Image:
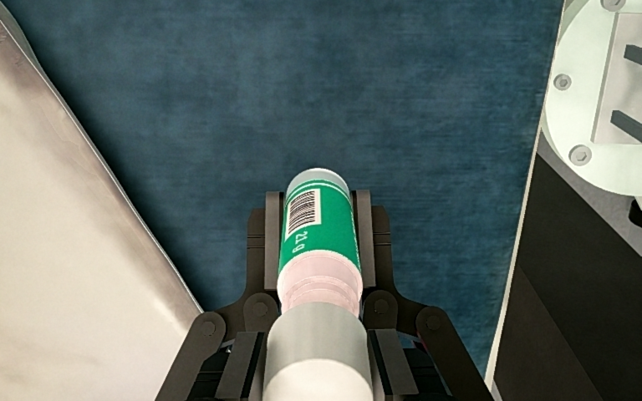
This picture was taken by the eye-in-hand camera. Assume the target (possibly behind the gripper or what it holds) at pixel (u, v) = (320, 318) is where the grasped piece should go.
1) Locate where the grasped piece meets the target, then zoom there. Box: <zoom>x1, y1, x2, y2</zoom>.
<zoom>220, 221, 400, 401</zoom>
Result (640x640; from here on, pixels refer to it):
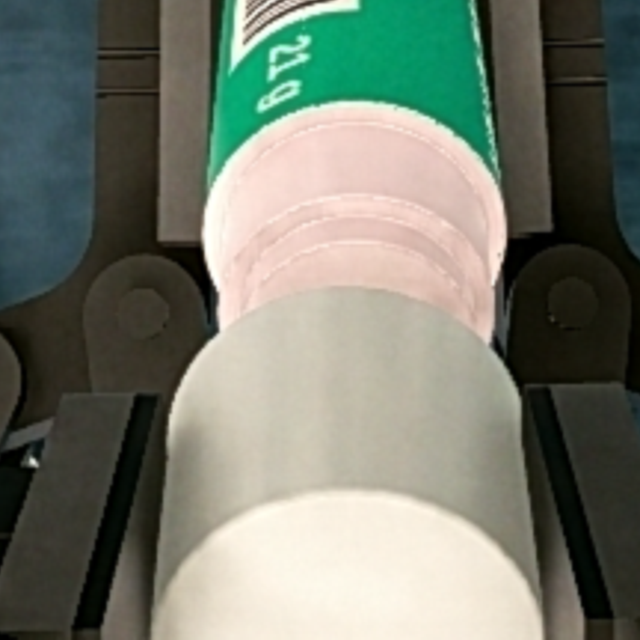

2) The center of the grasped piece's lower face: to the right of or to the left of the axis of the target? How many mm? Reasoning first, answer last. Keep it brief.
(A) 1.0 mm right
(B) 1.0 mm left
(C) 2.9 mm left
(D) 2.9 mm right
Leading end at [347, 440], target at [357, 346]
Gap along the axis ≈ 12.4 mm
Pushed straight on, it lands at [344, 344]
Its miss has a component of 12.6 px to the left
Scale that way ≈ 12.7 px/mm
Offset = 12.6 / 12.7 = 1.0 mm
=> B

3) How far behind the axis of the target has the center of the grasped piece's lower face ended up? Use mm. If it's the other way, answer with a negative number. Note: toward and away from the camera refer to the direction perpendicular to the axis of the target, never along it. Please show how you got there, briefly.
Leading end at [347, 440], target at [357, 346]
Gap along the axis ≈ 12.4 mm
Pushed straight on, it lands at [344, 344]
Its miss has a component of 2.8 px toward the viewer
Scale that way ≈ 10.73 px/mm
Offset = 2.8 / 10.73 = 0.3 mm
=> -0.3

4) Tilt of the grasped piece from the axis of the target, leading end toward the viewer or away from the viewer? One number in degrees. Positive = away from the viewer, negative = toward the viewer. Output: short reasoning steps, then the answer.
If it were straight, the grasped piece would be seen about 37° from end-on
It's seen about 34° from end-on
Its rear end leans 37 - 34 = 3° toward the viewer, so its leading end points away from the viewer
=> 3
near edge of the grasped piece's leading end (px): [342, 283]
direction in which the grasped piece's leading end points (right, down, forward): [-0.01, -0.37, 0.93]
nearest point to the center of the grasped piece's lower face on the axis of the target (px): [360, 442]
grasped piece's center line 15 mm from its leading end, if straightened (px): [350, 576]
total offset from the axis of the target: 1.0 mm
